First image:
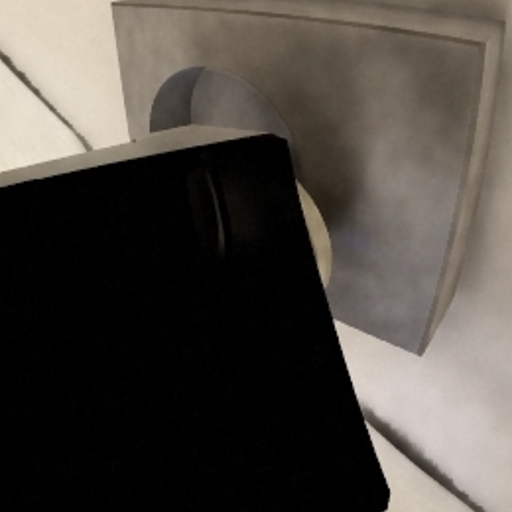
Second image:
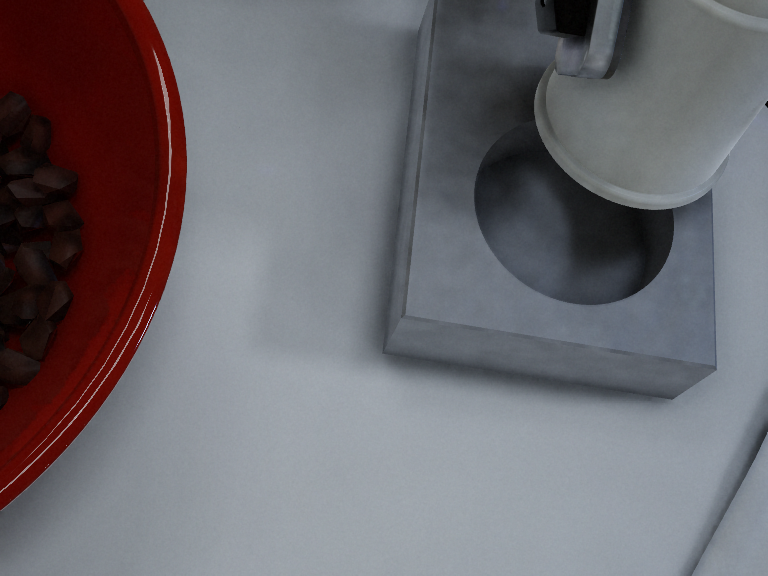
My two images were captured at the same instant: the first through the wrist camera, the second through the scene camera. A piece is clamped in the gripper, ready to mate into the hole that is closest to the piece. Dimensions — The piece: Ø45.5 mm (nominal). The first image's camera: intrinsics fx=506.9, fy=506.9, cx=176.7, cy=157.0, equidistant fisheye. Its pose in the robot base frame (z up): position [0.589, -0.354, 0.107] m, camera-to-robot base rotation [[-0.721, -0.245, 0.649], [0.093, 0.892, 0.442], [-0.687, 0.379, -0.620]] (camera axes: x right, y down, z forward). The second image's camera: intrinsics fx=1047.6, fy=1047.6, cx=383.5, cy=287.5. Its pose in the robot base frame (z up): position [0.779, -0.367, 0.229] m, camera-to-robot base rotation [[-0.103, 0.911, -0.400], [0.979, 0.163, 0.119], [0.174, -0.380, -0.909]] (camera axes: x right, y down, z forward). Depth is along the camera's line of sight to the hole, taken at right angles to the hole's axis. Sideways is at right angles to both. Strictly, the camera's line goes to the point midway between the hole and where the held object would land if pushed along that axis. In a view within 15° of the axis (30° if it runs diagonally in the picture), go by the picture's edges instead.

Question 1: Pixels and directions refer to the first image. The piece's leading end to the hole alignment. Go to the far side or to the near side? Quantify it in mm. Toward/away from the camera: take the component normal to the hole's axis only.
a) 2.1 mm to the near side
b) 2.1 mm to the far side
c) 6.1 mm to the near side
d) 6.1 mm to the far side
d
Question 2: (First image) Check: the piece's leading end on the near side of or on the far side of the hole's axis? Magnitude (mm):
6.1 mm to the near side
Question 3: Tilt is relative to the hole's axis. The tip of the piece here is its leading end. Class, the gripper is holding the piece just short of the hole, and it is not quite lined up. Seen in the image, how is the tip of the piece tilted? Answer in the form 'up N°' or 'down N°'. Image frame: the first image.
up 4.8°
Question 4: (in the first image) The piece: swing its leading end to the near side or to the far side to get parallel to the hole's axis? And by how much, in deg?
4.9° to the near side
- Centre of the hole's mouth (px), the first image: [218, 162]
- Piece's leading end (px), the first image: [234, 235]
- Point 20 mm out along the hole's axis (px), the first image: [160, 197]
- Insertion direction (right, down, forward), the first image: [0.69, -0.38, 0.62]
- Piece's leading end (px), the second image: [630, 126]
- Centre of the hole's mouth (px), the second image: [575, 207]
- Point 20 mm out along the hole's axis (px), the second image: [607, 165]
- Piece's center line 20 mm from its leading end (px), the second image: [667, 67]
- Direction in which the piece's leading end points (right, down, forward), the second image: [-0.19, 0.49, 0.85]
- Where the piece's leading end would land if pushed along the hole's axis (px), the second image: [608, 155]
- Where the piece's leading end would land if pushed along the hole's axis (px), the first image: [270, 207]
